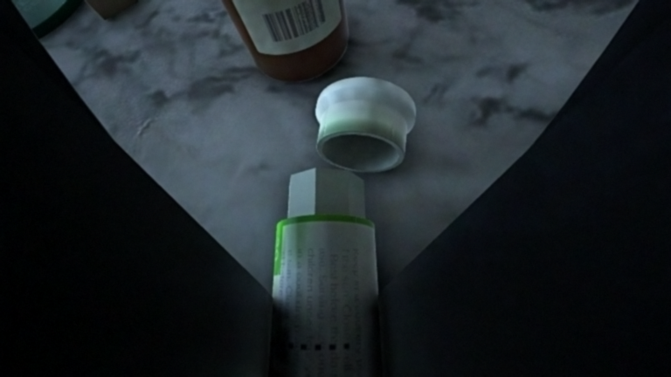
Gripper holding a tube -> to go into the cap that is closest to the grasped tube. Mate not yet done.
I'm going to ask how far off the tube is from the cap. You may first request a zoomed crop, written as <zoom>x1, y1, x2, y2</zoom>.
<zoom>150, 7, 520, 377</zoom>
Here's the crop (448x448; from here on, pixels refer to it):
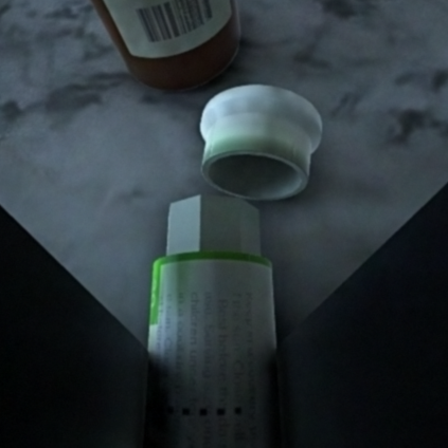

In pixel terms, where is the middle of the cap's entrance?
(253, 178)

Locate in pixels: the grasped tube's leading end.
(212, 213)

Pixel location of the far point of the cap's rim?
(248, 197)

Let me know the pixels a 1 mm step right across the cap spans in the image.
3.7

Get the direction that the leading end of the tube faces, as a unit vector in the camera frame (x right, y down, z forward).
[-0.01, -0.94, 0.34]

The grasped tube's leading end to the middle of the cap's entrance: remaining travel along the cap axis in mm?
11.6 mm

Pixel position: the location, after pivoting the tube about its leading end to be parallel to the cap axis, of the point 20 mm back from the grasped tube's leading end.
(199, 289)

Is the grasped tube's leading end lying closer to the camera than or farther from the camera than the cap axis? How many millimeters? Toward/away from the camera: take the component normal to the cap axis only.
0.1 mm closer

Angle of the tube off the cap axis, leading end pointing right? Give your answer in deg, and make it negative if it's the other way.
-9

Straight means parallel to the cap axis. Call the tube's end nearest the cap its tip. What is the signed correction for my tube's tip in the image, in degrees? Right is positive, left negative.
9°

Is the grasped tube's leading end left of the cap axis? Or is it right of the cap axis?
Left

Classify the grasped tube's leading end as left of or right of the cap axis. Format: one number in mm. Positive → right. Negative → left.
-9.4

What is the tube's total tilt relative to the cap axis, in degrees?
9
